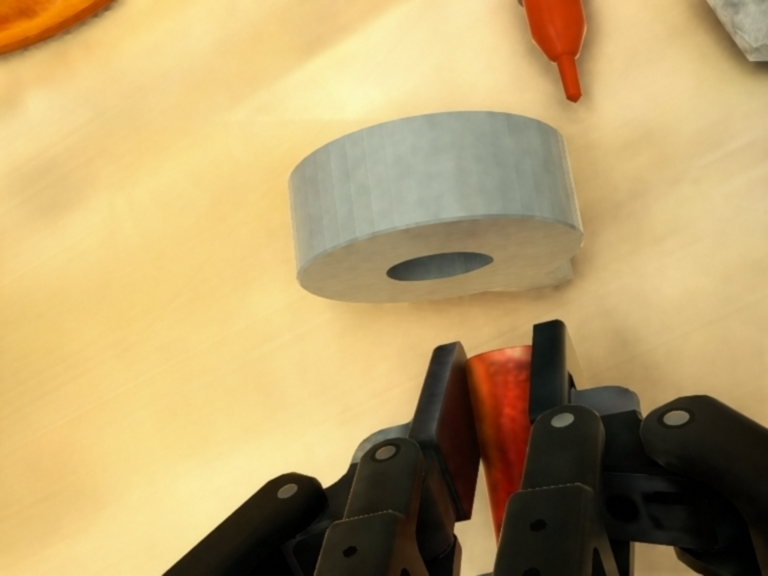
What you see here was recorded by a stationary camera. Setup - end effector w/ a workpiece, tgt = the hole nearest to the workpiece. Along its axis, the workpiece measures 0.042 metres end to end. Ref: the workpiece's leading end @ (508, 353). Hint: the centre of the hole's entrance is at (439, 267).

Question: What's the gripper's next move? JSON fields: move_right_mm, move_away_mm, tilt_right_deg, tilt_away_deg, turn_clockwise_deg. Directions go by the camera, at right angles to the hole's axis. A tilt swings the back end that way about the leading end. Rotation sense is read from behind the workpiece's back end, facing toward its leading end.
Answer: {"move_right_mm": -12.2, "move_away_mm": -5.4, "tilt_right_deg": -1, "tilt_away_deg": 1, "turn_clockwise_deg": 0}
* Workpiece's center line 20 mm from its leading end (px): (524, 443)
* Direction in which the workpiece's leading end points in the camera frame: [-0.14, -0.96, 0.26]
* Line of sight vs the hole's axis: 75 degrees
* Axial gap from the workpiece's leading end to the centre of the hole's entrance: 2.08 cm
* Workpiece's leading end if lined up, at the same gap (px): (453, 357)
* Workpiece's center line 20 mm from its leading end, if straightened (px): (523, 443)
